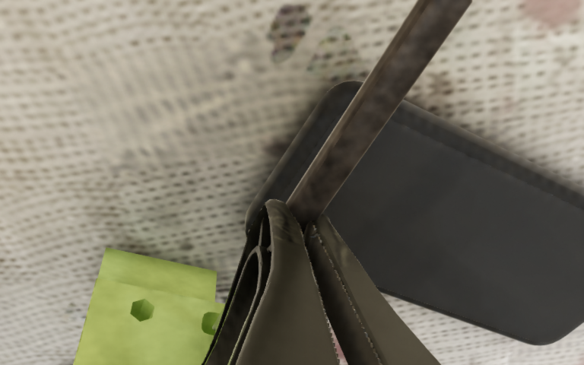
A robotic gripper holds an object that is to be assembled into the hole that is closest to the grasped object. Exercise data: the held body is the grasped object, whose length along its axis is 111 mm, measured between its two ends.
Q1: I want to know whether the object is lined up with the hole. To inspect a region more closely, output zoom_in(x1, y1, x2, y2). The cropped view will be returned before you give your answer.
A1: zoom_in(180, 265, 280, 365)
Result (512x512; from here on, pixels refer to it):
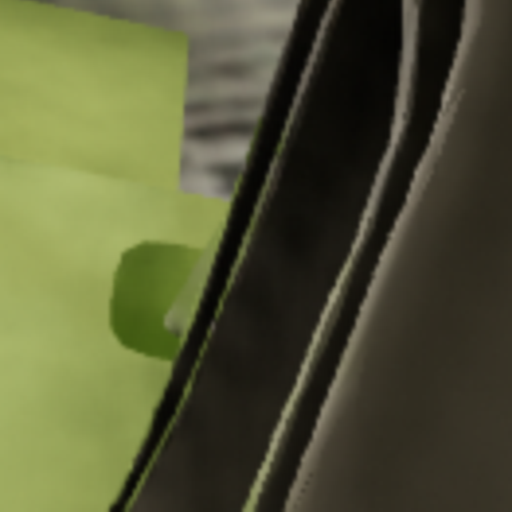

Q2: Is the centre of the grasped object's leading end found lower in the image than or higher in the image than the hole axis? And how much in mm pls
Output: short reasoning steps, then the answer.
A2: Leading end at (211, 331), hole at (186, 304)
Gap along the axis ≈ 3.2 mm
Pushed straight in, it lands at (195, 355)
Its miss has a component of 48.8 px toward the bottom of the picture
Scale that way ≈ 16.76 px/mm
Offset = 48.8 / 16.76 = 2.9 mm
Answer: lower, 2.9 mm

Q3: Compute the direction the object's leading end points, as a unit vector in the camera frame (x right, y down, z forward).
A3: [-0.43, 0.68, 0.60]

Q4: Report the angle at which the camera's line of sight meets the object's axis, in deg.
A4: 38 degrees
